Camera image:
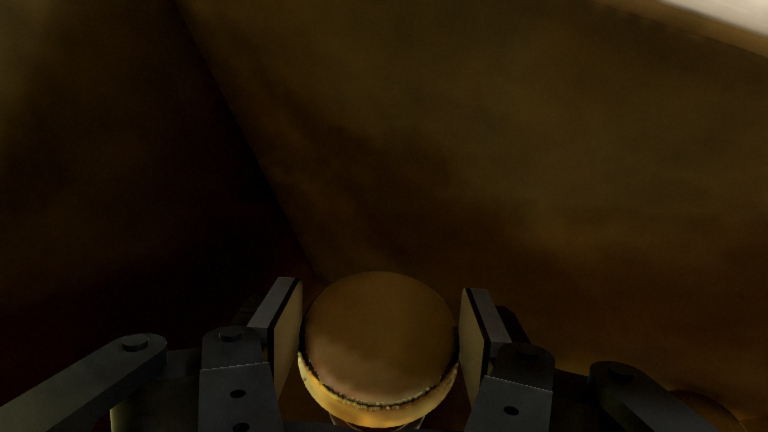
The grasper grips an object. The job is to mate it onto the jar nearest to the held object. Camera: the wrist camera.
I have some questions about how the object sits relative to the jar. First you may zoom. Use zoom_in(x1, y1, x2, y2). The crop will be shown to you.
zoom_in(220, 172, 480, 432)
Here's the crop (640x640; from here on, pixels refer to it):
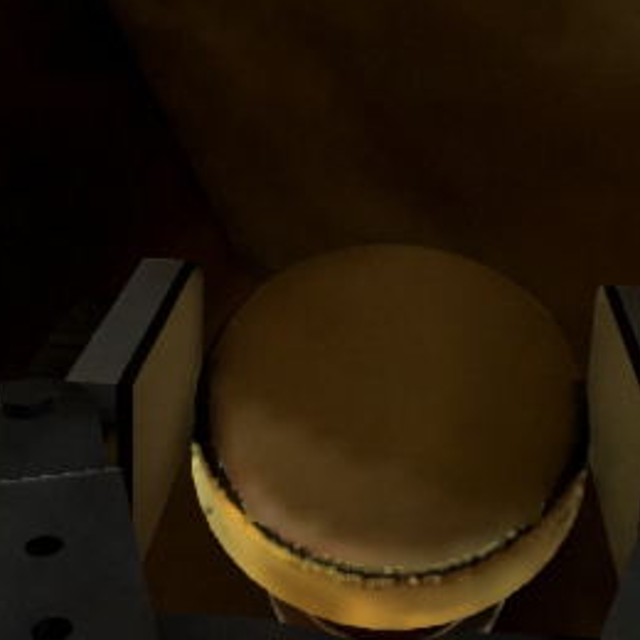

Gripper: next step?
Tilt the object's upper end 15.5° down in the image, pivoting on its lower end. Move the object 6.9 mm up in the image. Then guide it straight on.
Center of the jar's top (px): [387, 508]
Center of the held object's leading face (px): [390, 437]
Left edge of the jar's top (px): [267, 508]
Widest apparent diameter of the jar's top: 245 px
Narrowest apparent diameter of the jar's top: 234 px
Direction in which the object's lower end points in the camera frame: [-0.04, 0.72, 0.69]

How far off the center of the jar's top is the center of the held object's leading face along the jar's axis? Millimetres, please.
Hard to tell when looking along the axis: about 61 to 86 mm. A look from the side would help.
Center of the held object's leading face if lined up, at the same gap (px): [387, 385]
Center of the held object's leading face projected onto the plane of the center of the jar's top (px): [389, 547]
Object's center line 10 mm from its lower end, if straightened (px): [390, 414]
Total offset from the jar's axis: 6.9 mm
